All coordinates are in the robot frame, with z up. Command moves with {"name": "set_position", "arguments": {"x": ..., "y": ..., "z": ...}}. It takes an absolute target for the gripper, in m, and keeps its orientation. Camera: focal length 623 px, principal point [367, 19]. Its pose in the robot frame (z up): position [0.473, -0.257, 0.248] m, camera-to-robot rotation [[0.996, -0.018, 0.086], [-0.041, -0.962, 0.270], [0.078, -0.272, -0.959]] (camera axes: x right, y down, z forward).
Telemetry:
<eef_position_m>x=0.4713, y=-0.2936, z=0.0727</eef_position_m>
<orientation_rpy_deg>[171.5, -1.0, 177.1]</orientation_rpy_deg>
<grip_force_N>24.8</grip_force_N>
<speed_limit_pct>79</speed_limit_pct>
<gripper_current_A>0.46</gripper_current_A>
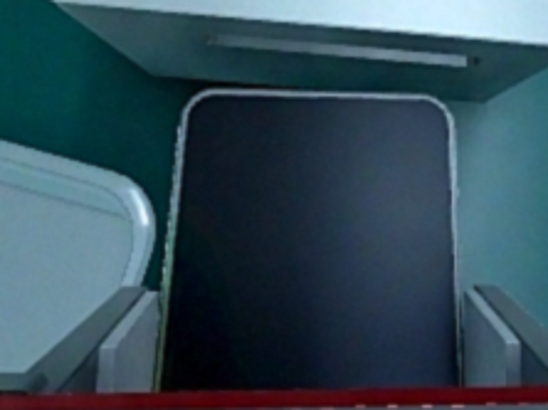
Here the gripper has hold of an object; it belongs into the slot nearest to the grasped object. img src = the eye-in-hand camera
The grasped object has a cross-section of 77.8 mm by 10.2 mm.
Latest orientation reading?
[171.5, -1.0, 177.1]
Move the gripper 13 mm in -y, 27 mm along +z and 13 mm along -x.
{"name": "set_position", "arguments": {"x": 0.4583, "y": -0.3066, "z": 0.0997}}
